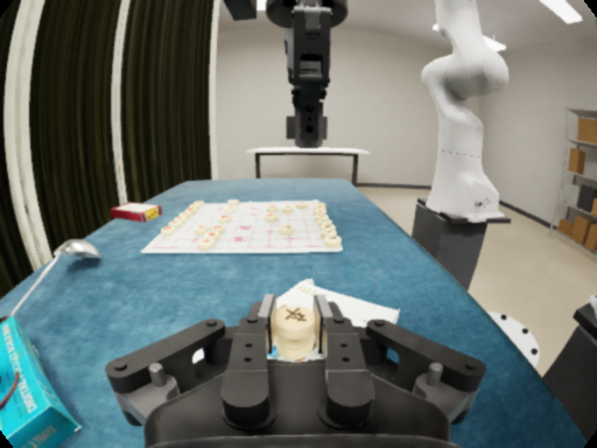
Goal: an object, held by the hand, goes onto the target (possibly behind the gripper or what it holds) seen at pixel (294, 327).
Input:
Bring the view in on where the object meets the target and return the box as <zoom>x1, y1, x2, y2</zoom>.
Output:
<zoom>230, 280, 350, 400</zoom>
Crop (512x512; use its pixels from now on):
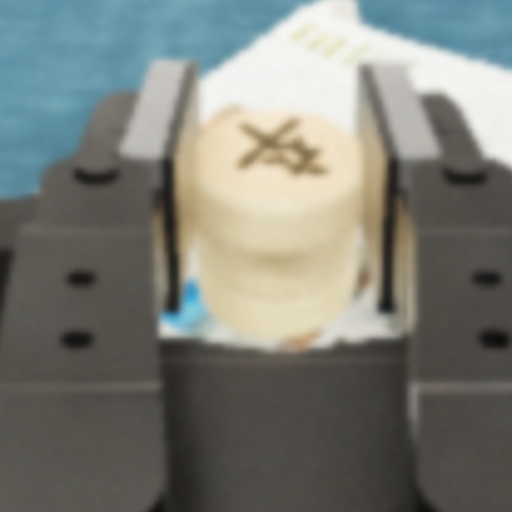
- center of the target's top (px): (275, 200)
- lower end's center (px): (278, 205)
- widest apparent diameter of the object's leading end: 174 px
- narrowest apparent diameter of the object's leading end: 104 px
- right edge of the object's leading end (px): (364, 204)
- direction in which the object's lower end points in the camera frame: [-0.01, 0.97, 0.25]
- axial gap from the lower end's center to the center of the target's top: 2.7 mm
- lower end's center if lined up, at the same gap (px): (275, 188)
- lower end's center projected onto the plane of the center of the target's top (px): (278, 218)

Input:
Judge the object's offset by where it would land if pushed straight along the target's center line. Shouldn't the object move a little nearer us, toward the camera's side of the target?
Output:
No

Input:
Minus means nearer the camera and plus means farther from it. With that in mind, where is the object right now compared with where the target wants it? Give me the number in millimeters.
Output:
-3.8 mm

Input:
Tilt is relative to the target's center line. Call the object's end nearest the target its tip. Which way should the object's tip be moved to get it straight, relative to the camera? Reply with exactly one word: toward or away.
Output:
away

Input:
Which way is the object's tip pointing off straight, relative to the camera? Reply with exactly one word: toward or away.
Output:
toward
